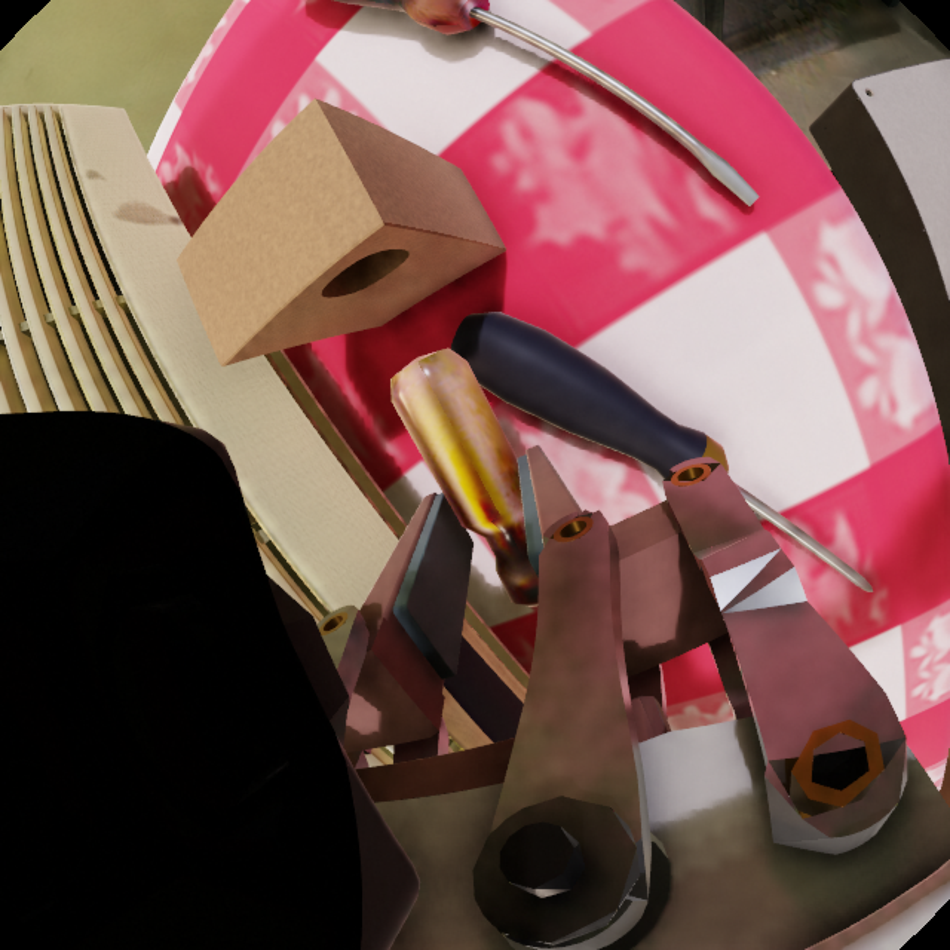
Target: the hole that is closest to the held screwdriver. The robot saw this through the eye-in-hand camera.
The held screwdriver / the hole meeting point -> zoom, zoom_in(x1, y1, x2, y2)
zoom_in(170, 160, 600, 590)
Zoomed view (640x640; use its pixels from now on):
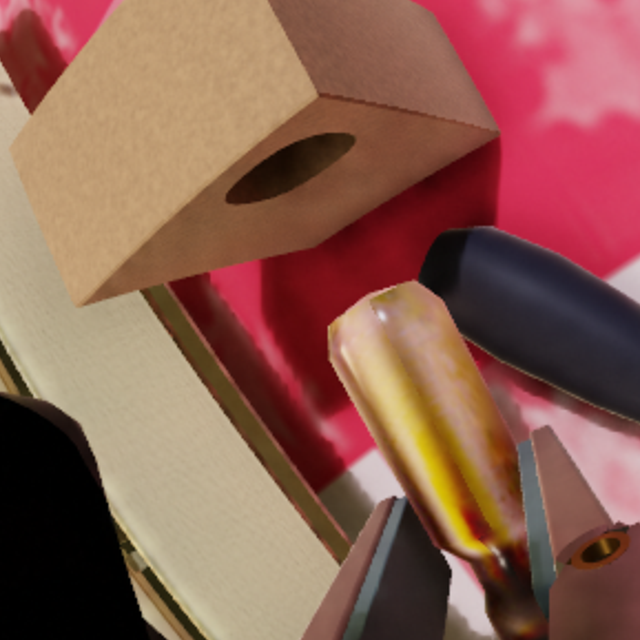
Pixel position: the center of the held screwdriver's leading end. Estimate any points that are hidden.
(367, 294)
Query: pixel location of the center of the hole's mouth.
(291, 169)
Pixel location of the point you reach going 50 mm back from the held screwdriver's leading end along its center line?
(487, 518)
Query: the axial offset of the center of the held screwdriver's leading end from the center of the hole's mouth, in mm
25.4 mm
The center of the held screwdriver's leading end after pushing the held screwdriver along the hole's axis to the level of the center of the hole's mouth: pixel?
(308, 181)
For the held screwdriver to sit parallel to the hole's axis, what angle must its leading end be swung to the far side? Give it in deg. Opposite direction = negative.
-1
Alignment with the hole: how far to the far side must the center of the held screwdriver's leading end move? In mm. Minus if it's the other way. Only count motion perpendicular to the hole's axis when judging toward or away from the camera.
-12.8
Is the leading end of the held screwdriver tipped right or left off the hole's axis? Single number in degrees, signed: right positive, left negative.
-1
